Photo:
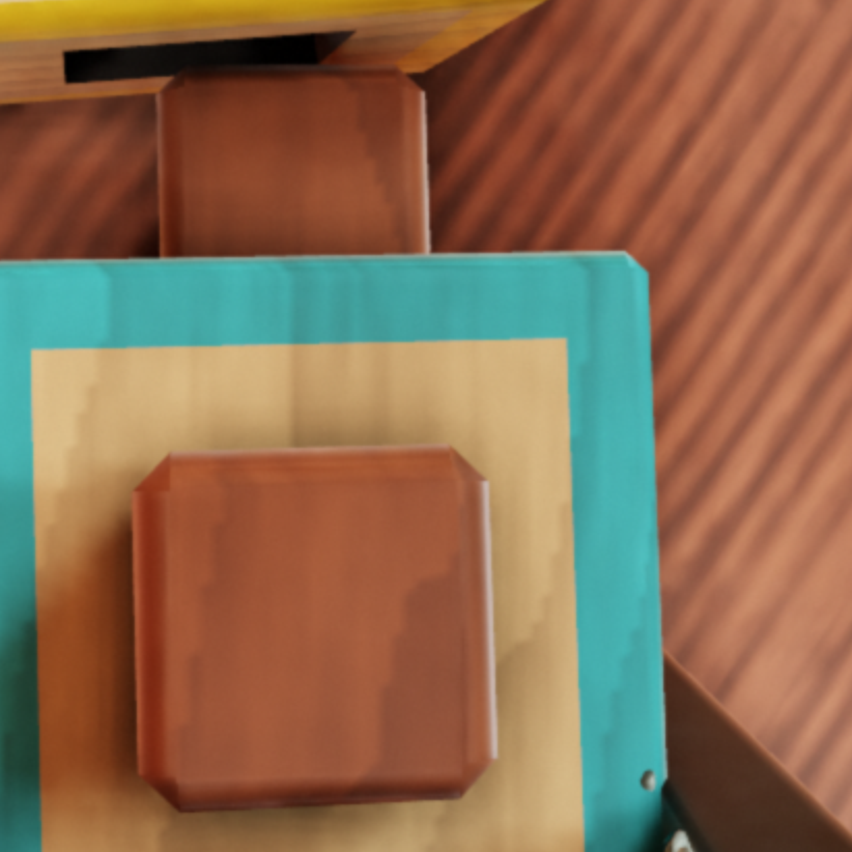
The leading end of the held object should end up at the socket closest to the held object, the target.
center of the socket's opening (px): [202, 59]
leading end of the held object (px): [290, 91]
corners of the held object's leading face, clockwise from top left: [153, 57], [426, 56], [405, 120], [170, 122]
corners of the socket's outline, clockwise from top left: [61, 52], [359, 30], [318, 66], [64, 85]
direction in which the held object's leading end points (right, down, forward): [-0.03, -1.00, 0.04]
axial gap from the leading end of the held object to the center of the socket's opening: 1.7 mm
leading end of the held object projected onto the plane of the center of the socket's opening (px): [286, 58]
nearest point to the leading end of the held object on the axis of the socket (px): [206, 93]
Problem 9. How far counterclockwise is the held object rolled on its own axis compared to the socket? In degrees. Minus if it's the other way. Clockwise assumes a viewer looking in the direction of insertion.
+6
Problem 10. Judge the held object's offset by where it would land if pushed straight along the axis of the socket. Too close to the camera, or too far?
Too far.
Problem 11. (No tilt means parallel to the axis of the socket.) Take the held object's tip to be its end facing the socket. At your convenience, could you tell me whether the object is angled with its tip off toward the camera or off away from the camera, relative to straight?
Away
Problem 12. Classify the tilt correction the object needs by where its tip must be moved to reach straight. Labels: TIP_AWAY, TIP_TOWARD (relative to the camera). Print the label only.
TIP_TOWARD
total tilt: 10°
